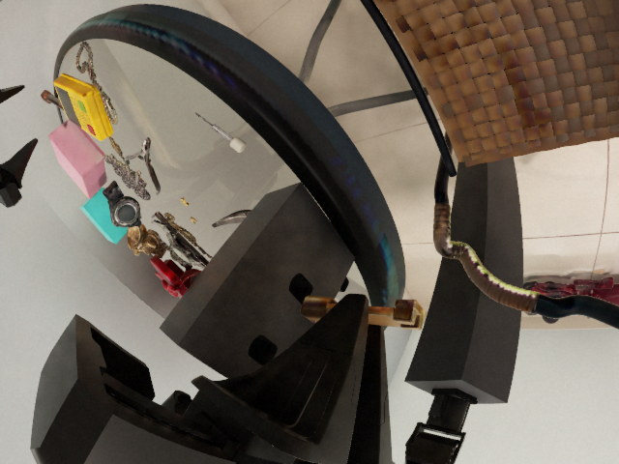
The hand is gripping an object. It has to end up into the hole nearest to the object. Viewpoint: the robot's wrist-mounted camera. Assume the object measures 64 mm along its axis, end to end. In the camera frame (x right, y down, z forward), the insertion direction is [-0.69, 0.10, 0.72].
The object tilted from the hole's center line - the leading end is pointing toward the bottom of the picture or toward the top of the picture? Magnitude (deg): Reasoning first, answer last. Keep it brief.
Leading end at [308, 308]
50 mm back along its center line: [391, 317]
If it were straight, that would be at [386, 318]
The difference has a component of 1.2 px toward the top of the picture
At about 2.23 px/mm, that's 1.2 / 2.23 = 0.5 mm
Its rear end leans asin(0.5 / 50) = 1° that way, so its leading end points toward the bottom of the picture
Final answer: 1° down

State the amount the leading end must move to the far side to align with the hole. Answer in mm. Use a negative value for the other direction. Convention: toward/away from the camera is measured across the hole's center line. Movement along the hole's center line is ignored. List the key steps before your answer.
Leading end at [308, 308], hole at [301, 288]
Gap along the axis ≈ 14.9 mm
Pushed straight in, it lands at [290, 306]
Its miss has a component of 7.9 px to the near side
Scale that way ≈ 1.25 px/mm
Offset = 7.9 / 1.25 = 6.3 mm
Final answer: 6.3

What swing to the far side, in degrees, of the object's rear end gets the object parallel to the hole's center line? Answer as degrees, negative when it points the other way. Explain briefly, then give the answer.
If it were straight, the object would be seen about 44° from end-on
It's seen about 49° from end-on
Its rear end leans 49 - 44 = 5° to the far side, so its leading end points to the near side
Final answer: -5

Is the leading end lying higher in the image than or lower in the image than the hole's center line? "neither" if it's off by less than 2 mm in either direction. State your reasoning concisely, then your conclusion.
Leading end at [308, 308], hole at [301, 288]
Gap along the axis ≈ 14.9 mm
Pushed straight in, it lands at [290, 306]
Its miss has a component of 18.9 px toward the bottom of the picture
Scale that way ≈ 1.64 px/mm
Offset = 18.9 / 1.64 = 11.5 mm
Final answer: Lower
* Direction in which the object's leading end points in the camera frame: [-0.75, 0.09, 0.66]
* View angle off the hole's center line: 42°
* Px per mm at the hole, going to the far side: 1.2
